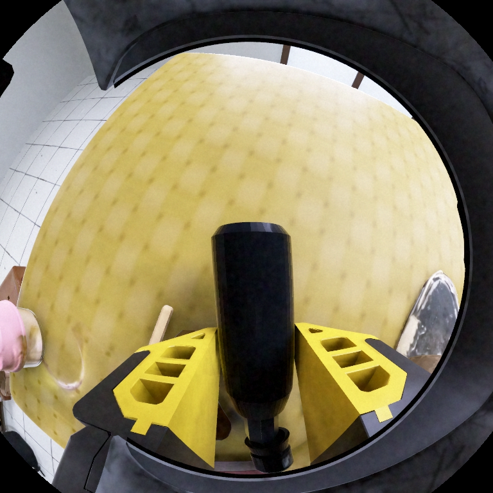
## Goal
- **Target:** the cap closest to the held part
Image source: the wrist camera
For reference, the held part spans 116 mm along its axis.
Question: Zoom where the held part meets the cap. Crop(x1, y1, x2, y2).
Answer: crop(190, 340, 330, 480)
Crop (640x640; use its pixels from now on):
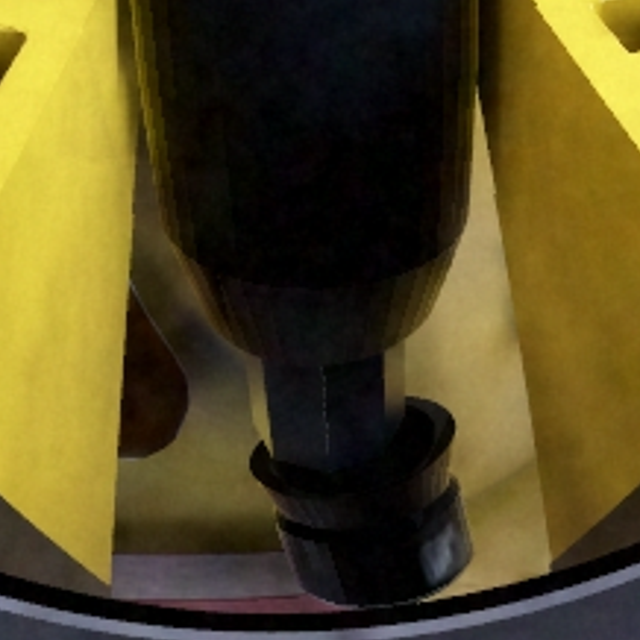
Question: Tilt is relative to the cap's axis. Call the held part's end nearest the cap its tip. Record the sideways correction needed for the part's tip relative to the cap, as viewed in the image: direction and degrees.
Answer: Right, 7°
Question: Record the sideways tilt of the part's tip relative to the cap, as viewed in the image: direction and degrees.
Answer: Left, 7°
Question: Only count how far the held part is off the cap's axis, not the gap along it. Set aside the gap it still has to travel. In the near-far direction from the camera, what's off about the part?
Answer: It's too far from the camera.
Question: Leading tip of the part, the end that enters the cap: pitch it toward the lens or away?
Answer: Toward the lens
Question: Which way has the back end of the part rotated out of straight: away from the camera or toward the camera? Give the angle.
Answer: Toward the camera, 14°
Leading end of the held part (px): (328, 421)
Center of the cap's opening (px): (353, 445)
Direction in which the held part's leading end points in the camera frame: [0.06, 1.00, -0.03]
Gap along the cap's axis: 4 mm
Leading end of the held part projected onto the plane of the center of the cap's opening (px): (334, 442)
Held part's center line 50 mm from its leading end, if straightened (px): (246, 84)
